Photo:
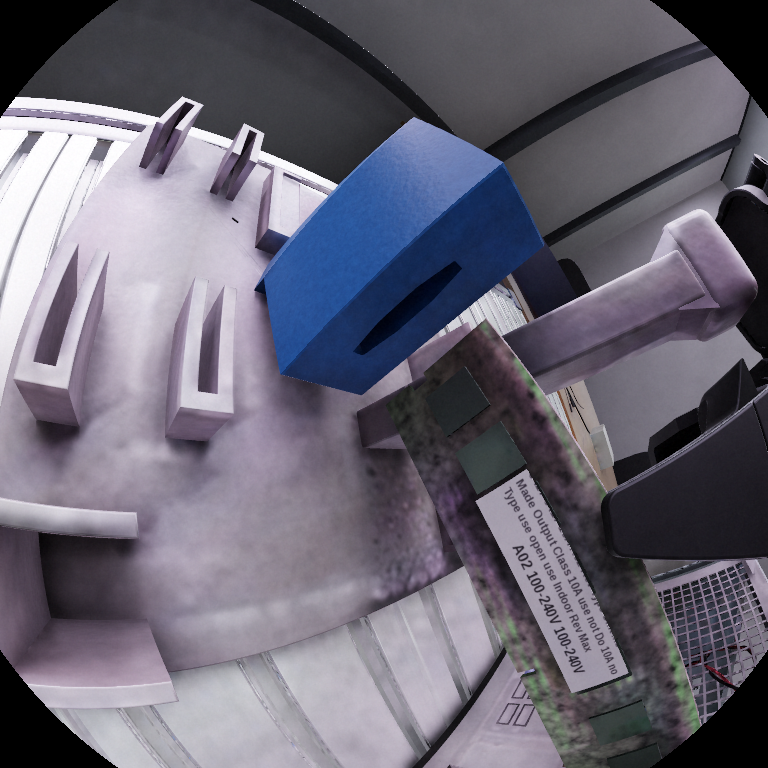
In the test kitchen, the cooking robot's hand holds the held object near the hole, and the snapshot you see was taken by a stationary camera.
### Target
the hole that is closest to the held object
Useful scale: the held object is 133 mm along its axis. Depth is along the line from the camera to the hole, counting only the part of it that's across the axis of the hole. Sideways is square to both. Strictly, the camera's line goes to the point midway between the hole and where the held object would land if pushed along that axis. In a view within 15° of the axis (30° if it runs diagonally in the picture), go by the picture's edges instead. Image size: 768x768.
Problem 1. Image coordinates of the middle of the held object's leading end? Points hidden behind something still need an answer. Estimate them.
(434, 364)
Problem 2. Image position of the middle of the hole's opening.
(405, 311)
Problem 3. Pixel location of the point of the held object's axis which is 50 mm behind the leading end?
(551, 569)
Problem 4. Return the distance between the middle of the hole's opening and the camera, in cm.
8.3 cm
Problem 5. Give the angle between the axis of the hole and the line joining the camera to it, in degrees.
50°
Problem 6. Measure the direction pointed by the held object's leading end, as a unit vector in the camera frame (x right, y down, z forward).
[-0.38, -0.77, 0.51]
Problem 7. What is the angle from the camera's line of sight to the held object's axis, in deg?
61°
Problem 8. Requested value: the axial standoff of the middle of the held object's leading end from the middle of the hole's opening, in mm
17.5 mm
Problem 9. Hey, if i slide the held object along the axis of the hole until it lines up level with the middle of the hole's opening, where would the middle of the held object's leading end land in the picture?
(405, 312)
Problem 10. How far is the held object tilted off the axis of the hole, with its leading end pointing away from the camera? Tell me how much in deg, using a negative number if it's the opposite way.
1
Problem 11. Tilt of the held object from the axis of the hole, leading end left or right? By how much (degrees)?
left, 3°
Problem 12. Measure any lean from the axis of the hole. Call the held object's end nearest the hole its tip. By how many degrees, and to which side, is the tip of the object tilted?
3° to the left
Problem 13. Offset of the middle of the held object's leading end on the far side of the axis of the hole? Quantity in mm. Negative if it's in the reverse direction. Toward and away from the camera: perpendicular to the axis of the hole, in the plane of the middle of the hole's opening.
0.3
